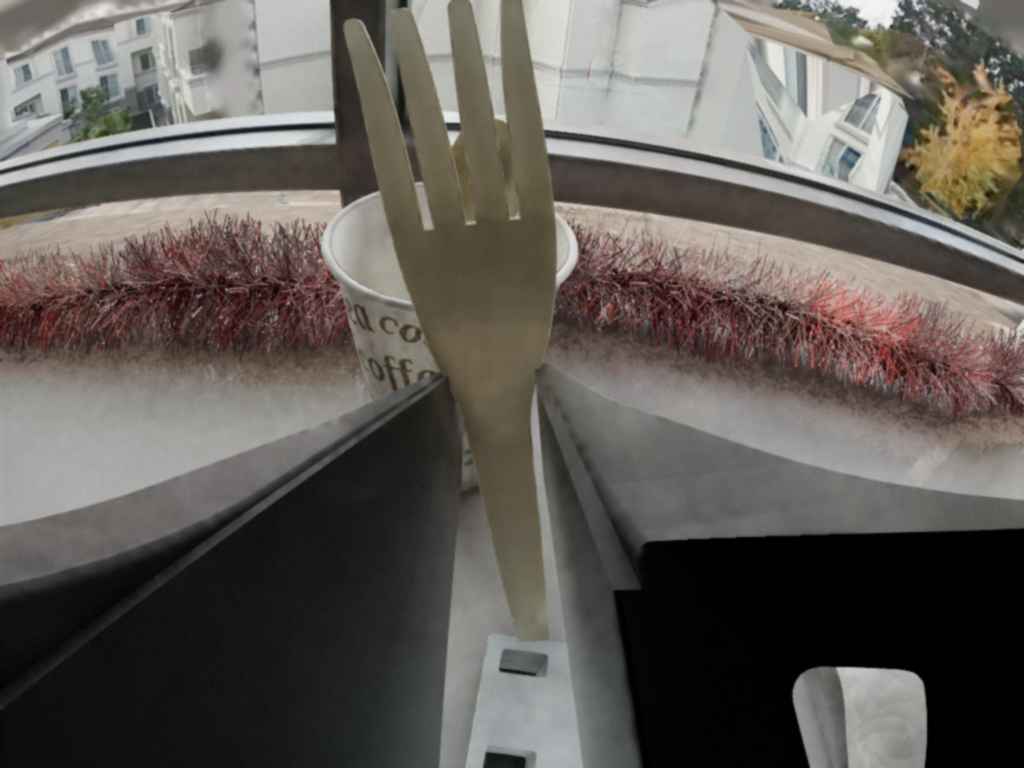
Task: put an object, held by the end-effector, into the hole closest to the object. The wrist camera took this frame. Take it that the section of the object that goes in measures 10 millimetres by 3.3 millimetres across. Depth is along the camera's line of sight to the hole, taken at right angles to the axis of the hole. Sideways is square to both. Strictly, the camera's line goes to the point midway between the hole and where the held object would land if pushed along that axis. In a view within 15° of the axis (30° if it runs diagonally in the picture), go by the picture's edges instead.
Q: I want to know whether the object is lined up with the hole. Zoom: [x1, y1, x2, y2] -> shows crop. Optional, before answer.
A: [460, 570, 590, 700]
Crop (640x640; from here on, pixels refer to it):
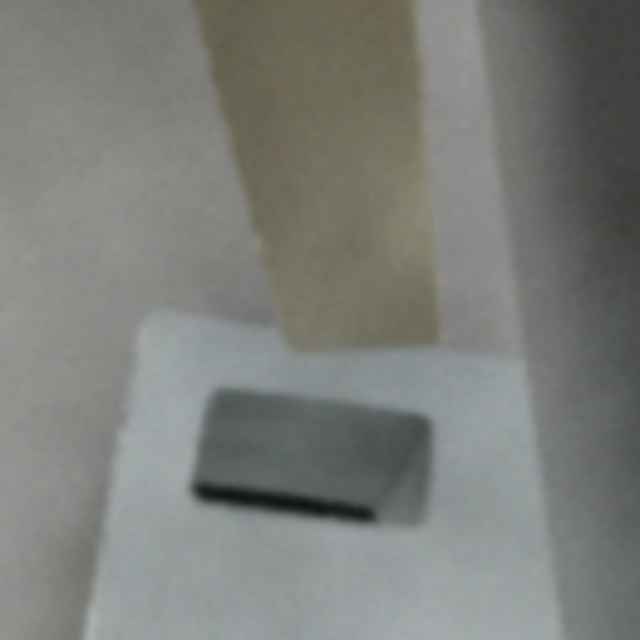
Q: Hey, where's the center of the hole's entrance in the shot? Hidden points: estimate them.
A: (314, 456)
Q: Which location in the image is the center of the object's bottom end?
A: (365, 327)
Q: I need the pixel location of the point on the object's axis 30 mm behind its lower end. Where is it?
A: (324, 98)
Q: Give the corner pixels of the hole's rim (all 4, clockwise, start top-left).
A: (206, 382), (438, 413), (425, 530), (188, 498)
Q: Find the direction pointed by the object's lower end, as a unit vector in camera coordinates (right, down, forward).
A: [0.10, 0.78, 0.62]
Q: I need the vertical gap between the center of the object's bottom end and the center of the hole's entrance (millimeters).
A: 7.6 mm
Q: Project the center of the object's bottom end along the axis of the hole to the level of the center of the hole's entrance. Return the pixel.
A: (349, 361)
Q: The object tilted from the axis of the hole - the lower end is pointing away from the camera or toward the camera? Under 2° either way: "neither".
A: neither
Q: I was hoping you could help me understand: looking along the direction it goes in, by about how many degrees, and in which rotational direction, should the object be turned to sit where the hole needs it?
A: 8° clockwise
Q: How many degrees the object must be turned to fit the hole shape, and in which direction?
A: 8° clockwise
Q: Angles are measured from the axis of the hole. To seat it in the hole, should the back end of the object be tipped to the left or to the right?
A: right
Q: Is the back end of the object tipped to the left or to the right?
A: left
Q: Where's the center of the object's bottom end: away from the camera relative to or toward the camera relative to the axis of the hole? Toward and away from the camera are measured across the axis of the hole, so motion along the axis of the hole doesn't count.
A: away
